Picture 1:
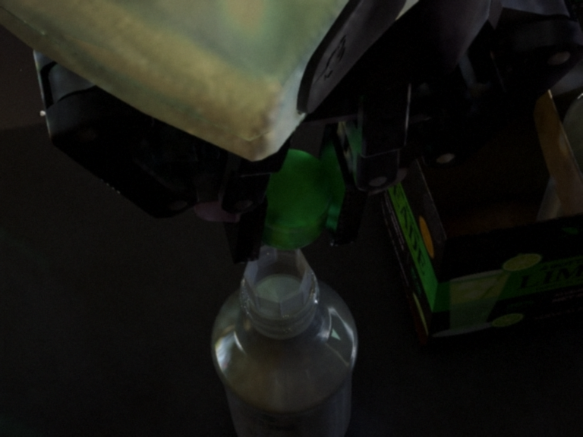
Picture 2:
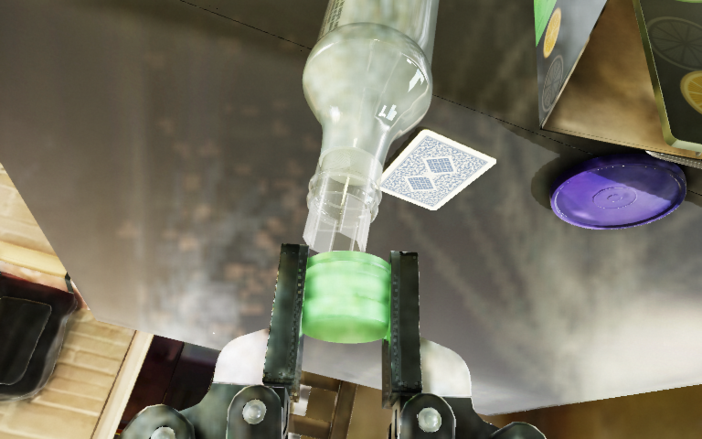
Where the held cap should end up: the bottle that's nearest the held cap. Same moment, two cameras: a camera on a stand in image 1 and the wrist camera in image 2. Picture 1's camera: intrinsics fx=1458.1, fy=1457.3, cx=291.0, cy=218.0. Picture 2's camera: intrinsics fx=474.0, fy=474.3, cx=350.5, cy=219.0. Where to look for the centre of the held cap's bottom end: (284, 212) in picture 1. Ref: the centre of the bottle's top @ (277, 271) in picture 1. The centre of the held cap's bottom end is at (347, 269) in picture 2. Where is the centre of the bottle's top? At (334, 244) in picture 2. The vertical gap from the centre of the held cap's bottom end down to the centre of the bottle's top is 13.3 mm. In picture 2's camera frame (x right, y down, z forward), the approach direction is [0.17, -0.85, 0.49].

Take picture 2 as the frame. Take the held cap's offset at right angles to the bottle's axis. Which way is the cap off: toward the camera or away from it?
Toward the camera, 13.0 mm.
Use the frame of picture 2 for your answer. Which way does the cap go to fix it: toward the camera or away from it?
Away from the camera, 13.0 mm.
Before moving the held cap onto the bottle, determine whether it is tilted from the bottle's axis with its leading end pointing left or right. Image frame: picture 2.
Left
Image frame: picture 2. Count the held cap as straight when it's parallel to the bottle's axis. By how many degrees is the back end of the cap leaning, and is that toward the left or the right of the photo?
8°, toward the right.
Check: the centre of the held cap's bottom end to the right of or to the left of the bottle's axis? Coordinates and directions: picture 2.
Right
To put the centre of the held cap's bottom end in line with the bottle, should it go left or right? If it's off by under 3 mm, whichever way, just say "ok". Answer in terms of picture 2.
Left
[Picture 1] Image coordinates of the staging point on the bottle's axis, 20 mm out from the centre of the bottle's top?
(274, 246)
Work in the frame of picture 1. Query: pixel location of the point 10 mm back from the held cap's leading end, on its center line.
(288, 197)
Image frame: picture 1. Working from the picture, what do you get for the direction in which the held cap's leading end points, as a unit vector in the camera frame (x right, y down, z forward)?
[-0.10, 0.42, 0.90]
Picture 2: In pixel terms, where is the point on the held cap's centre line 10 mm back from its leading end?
(345, 303)
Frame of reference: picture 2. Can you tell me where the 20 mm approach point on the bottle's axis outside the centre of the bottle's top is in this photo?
(321, 303)
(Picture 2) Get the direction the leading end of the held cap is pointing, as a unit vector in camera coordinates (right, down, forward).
[0.04, -0.87, 0.50]
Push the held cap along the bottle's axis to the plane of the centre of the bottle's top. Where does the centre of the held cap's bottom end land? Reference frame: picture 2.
(355, 228)
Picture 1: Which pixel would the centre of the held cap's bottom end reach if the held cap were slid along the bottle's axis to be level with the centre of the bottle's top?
(286, 229)
